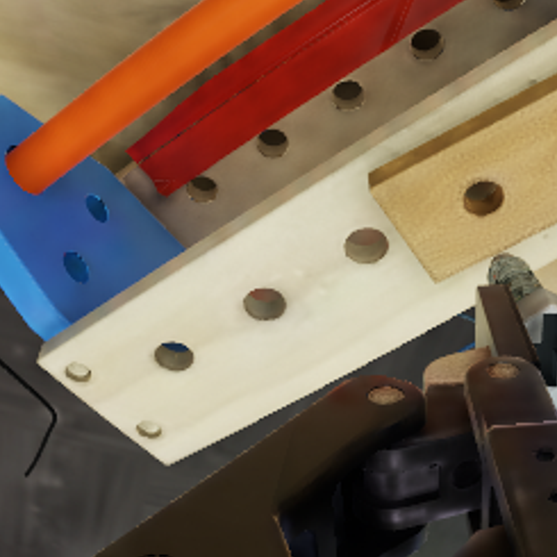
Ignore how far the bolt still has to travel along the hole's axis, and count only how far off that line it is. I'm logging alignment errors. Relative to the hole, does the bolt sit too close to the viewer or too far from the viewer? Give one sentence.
It sits too close to the viewer.
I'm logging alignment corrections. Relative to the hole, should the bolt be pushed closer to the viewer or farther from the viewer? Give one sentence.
It should be pushed farther from the viewer.
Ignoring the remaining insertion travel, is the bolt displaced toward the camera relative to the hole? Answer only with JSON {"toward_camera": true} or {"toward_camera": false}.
{"toward_camera": true}
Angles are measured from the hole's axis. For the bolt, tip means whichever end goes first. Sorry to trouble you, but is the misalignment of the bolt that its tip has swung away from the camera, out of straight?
Yes
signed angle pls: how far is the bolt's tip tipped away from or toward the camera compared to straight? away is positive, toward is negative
+18°
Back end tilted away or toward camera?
toward
